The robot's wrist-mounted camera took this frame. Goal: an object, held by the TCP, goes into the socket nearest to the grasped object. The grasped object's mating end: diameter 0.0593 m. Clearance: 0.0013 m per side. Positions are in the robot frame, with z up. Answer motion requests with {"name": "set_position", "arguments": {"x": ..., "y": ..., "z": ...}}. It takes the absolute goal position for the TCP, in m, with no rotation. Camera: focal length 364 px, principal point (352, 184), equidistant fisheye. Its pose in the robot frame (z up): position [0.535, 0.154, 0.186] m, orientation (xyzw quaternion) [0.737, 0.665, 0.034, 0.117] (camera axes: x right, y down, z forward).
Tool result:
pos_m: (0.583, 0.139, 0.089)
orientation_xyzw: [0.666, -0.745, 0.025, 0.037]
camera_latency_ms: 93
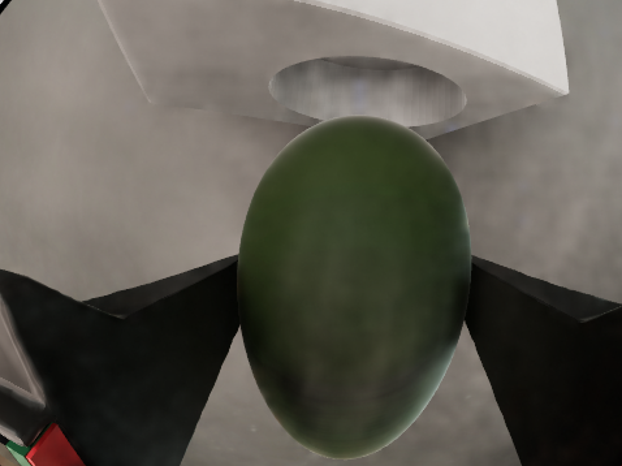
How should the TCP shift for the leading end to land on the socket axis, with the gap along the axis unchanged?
{"name": "set_position", "arguments": {"x": 0.585, "y": 0.138, "z": 0.084}}
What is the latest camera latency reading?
93 ms
